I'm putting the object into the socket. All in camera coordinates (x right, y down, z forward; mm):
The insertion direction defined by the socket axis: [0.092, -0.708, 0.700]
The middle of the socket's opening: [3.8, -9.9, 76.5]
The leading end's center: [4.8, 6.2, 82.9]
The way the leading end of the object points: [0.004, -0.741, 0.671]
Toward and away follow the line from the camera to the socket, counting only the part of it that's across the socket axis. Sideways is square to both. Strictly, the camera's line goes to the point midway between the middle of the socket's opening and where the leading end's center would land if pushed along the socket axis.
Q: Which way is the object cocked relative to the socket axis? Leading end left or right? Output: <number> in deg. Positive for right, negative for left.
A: -5.1
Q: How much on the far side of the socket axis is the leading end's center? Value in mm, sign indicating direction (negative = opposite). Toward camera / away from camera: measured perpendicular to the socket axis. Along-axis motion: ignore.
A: +16
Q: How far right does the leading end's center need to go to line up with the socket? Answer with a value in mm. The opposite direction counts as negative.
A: -2
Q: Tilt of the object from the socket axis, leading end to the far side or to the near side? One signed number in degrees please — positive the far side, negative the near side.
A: -2.5
